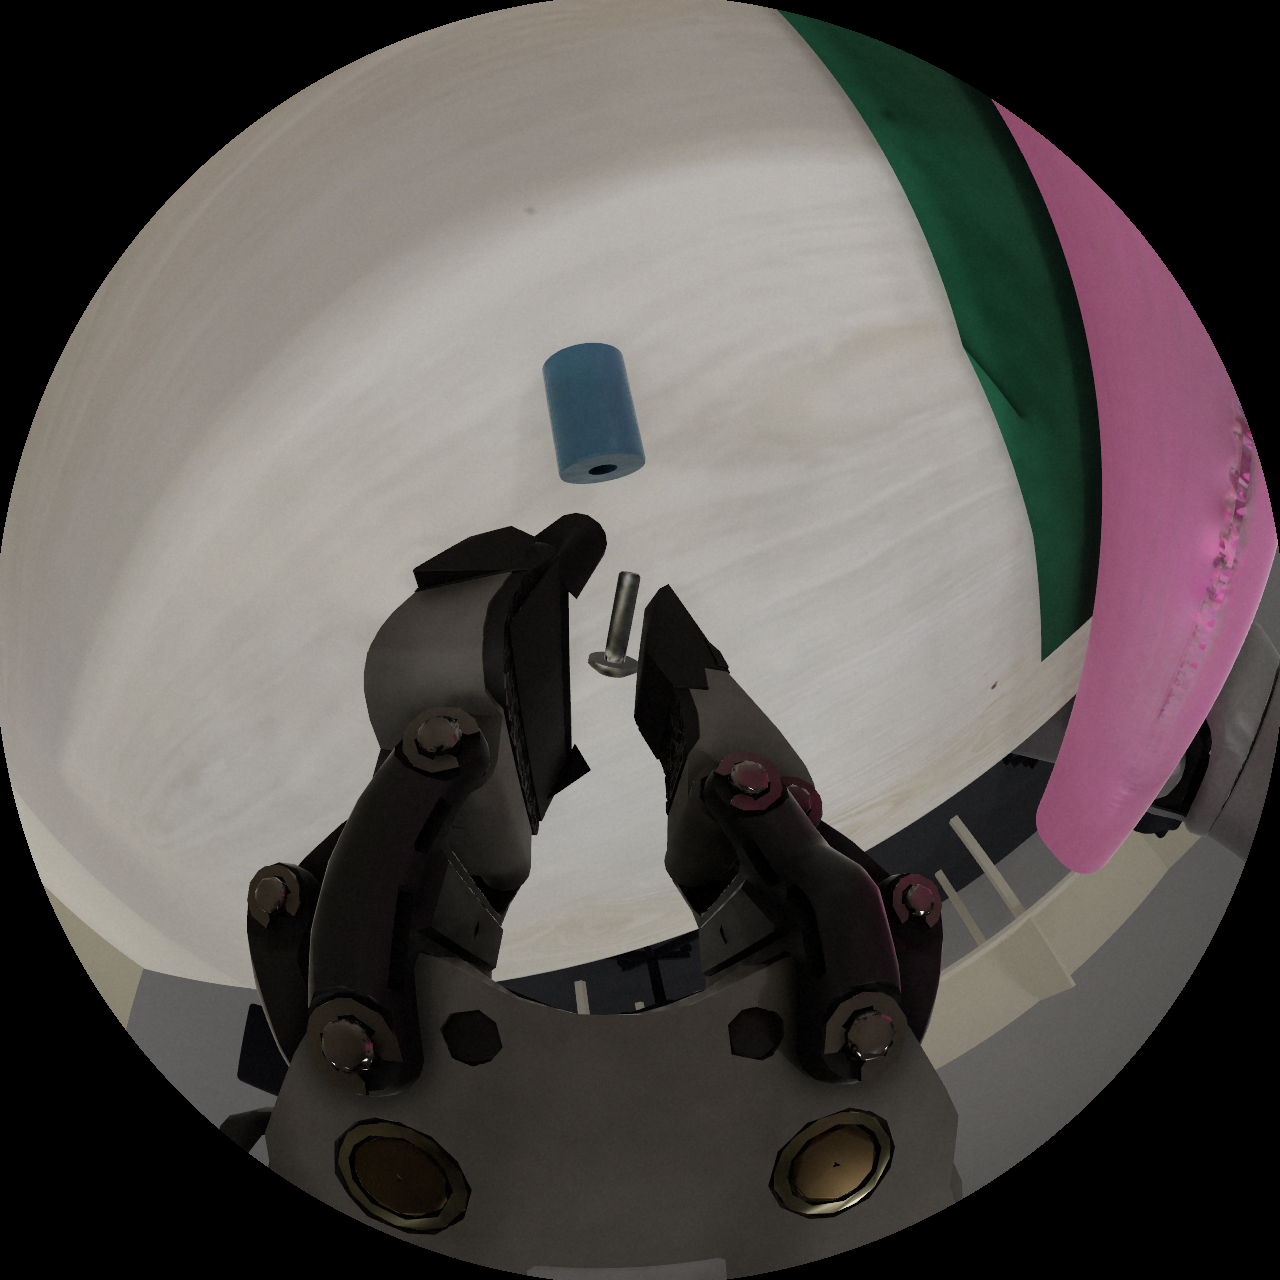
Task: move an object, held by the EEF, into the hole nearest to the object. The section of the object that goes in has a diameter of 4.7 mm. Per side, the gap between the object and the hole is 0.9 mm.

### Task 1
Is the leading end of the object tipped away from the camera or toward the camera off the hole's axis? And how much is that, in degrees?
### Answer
10° toward

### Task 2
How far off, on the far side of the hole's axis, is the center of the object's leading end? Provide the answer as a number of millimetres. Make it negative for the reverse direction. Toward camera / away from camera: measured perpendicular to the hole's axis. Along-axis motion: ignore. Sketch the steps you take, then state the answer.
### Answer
Leading end at (630, 572), hole at (602, 469)
Gap along the axis ≈ 23.8 mm
Pushed straight in, it lands at (610, 469)
Its miss has a component of 0.9 px away from the camera
Scale that way ≈ 1.37 px/mm
Offset = 0.9 / 1.37 = 0.7 mm
Answer: 0.7

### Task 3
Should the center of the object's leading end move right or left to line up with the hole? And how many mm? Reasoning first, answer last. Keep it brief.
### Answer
Leading end at (630, 572), hole at (602, 469)
Gap along the axis ≈ 23.8 mm
Pushed straight in, it lands at (610, 469)
Its miss has a component of 7.2 px right
Scale that way ≈ 4.54 px/mm
Offset = 7.2 / 4.54 = 1.6 mm
Answer: 1.6 mm left

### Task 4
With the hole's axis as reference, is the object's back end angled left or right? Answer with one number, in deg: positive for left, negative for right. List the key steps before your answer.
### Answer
Leading end at (630, 572)
20 mm back along its center line: (614, 660)
If it were straight, that would be at (647, 663)
The difference has a component of 32.8 px left
At about 4.52 px/mm, that's 32.8 / 4.52 = 7.3 mm
Its back end leans asin(7.3 / 20) = 21° that way, so its leading end points right
Answer: 21

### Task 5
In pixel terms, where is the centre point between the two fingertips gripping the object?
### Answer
(614, 614)

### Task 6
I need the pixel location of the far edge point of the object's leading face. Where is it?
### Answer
(630, 571)

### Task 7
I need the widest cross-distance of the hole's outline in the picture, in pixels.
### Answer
30

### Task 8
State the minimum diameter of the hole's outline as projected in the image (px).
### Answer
9

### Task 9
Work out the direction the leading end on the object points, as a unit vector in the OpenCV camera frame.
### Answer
[0.19, -0.95, -0.24]

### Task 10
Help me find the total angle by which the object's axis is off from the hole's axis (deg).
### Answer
24
